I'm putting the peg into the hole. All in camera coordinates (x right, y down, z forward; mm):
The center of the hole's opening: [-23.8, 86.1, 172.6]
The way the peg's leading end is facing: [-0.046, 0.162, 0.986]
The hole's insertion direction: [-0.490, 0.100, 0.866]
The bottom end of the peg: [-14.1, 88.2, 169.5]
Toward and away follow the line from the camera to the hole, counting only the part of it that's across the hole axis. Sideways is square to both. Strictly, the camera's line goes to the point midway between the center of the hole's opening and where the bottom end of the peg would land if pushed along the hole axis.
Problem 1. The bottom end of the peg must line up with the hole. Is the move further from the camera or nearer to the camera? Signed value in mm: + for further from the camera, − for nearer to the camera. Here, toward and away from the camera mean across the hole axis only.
-7
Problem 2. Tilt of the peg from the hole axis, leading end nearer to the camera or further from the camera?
Further
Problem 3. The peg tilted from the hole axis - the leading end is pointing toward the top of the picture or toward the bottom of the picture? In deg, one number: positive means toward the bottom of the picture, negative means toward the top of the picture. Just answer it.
-16
